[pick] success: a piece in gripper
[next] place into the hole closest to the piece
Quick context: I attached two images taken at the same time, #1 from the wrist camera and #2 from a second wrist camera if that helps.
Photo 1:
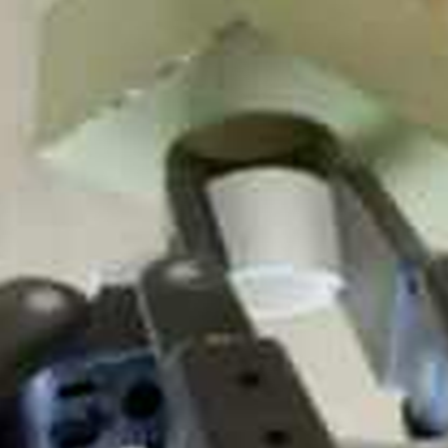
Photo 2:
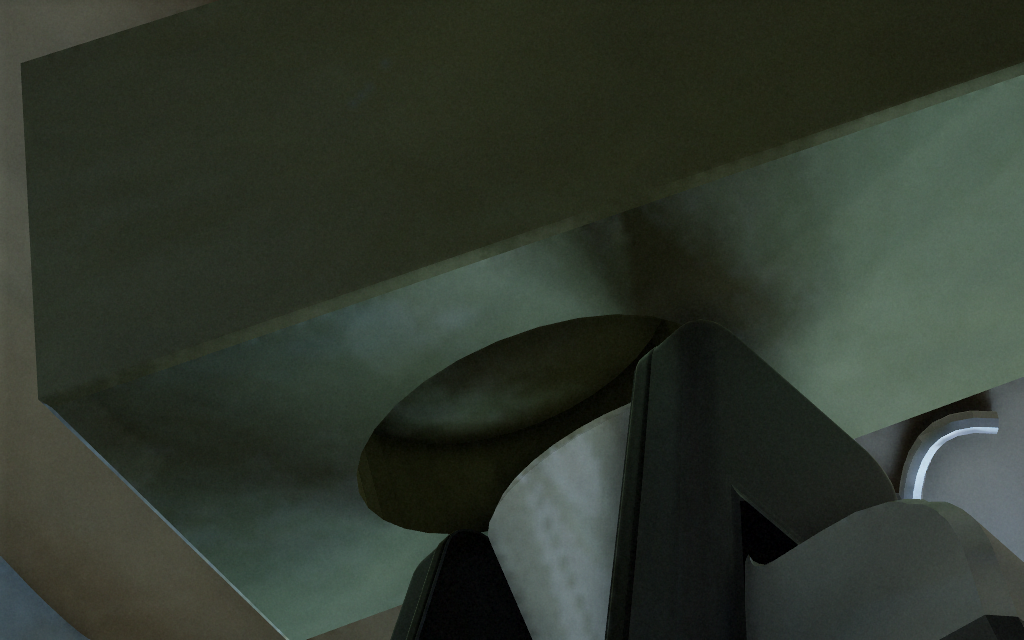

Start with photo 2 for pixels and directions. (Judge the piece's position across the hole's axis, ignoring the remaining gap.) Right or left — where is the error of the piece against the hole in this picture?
Right
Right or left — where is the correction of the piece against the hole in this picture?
Left
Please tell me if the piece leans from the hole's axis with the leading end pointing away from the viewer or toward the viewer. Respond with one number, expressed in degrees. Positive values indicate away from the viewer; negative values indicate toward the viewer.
-3.8
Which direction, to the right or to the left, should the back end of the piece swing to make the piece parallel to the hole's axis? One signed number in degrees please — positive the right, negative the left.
-4.3
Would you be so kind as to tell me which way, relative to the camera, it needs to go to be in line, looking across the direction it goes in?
Toward the camera
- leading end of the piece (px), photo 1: (256, 196)
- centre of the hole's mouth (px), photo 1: (252, 161)
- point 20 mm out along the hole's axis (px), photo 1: (262, 262)
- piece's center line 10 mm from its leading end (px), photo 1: (262, 247)
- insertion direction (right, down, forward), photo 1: [0.01, -0.83, 0.56]
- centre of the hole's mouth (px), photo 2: (541, 436)
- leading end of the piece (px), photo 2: (621, 469)
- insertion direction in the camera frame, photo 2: [-0.31, -0.76, 0.57]
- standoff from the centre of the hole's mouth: 3.2 mm
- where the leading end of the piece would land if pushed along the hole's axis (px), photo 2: (607, 438)
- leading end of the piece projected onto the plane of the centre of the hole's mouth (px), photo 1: (255, 181)
